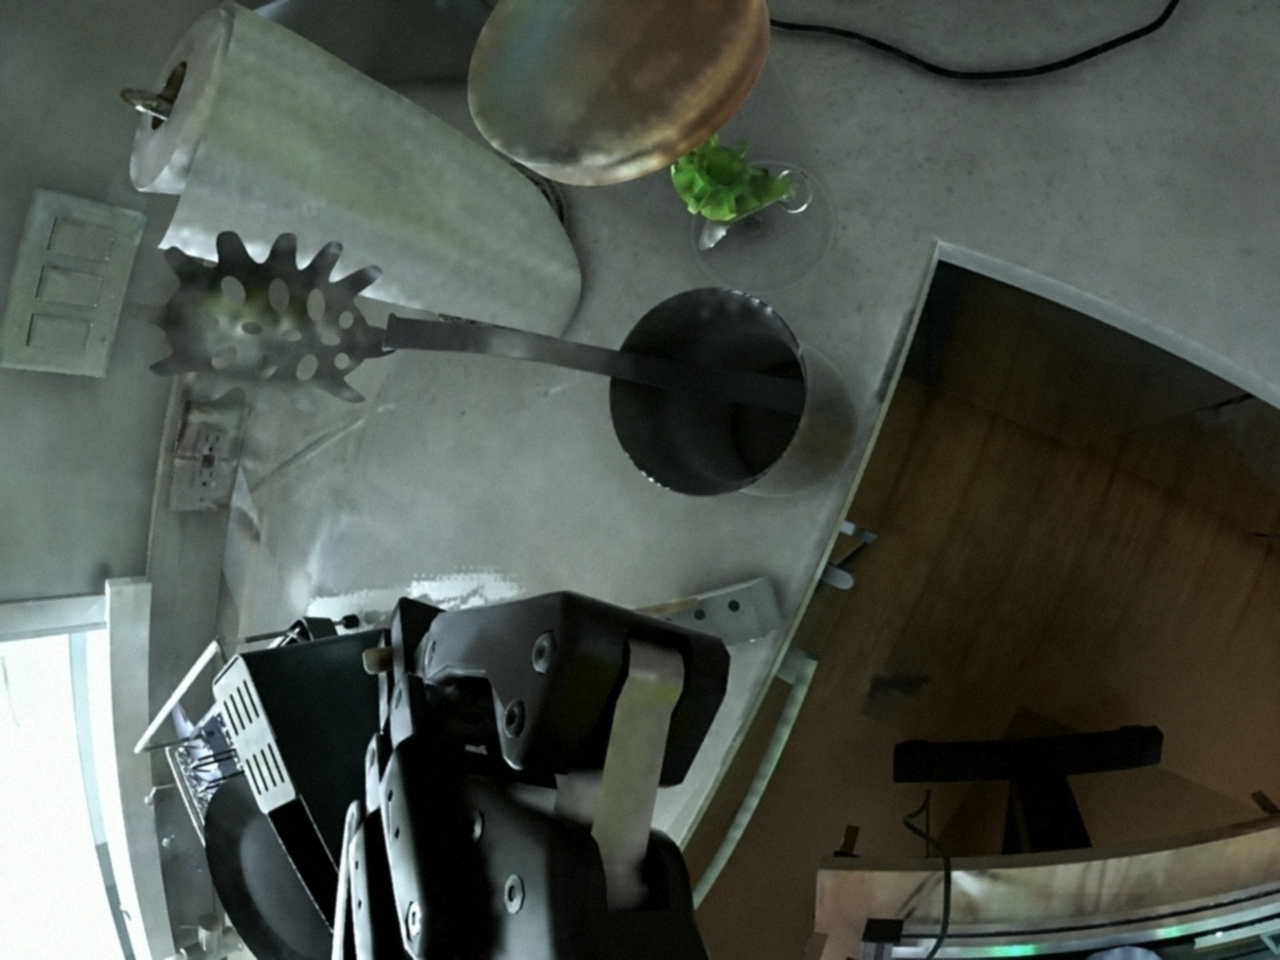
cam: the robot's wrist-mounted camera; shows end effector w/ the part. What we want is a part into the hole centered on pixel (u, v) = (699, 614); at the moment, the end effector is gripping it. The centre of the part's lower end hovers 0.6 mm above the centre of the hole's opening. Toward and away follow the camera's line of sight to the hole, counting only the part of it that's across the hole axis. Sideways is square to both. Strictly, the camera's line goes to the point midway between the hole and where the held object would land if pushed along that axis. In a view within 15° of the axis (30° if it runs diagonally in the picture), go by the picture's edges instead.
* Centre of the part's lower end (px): [694, 601]
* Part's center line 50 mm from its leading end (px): [661, 608]
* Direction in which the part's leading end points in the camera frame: [0.41, 0.10, 0.91]
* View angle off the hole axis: 23.8°
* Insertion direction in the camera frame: [0.44, 0.00, 0.90]
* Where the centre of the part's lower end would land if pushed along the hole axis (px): [695, 600]

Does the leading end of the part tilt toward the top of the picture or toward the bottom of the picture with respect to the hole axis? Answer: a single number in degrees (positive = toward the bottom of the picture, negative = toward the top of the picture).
+4.0

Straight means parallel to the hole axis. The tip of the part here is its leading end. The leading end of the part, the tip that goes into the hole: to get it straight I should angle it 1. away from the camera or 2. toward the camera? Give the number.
2

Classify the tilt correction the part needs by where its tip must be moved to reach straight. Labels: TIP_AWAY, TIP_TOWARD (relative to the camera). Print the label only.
TIP_TOWARD
